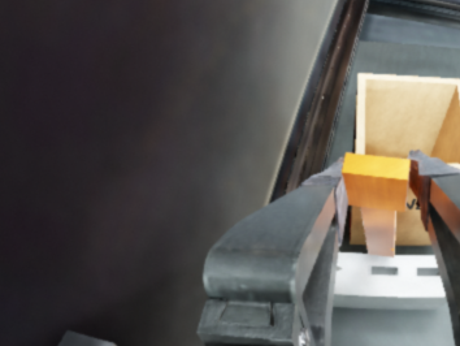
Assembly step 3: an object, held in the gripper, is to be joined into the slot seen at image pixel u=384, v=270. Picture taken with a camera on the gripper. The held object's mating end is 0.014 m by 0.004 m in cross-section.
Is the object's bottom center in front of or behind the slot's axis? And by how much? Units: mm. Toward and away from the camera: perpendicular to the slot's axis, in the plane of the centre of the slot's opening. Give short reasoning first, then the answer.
Bottom at (381, 252), slot at (384, 270)
Gap along the axis ≈ 3.7 mm
Pushed straight in, it lands at (380, 254)
Its miss has a component of 14.1 px away from the viewer
Scale that way ≈ 1.73 px/mm
Offset = 14.1 / 1.73 = 8.2 mm
Answer: behind, 8.2 mm
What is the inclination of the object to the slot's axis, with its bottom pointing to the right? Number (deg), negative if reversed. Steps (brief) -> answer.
Bottom at (381, 252)
50 mm back along its center line: (379, 217)
If it were straight, that would be at (392, 219)
The difference has a component of 13.2 px to the left
At about 2.34 px/mm, that's 13.2 / 2.34 = 5.6 mm
Its back end leans asin(5.6 / 50) = 6° that way, so its bottom points to the right
Answer: 6
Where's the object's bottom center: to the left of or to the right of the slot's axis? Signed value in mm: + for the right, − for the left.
-5.2
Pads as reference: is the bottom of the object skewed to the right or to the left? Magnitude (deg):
0°
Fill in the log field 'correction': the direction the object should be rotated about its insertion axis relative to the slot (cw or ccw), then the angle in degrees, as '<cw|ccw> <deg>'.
ccw 7
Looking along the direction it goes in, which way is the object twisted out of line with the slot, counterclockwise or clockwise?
It's twisted 7° clockwise out of line.
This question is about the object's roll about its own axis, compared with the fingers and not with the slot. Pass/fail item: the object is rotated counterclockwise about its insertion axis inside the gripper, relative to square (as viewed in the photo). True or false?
False
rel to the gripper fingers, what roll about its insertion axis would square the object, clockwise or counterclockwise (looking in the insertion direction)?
counterclockwise
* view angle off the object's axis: 18°
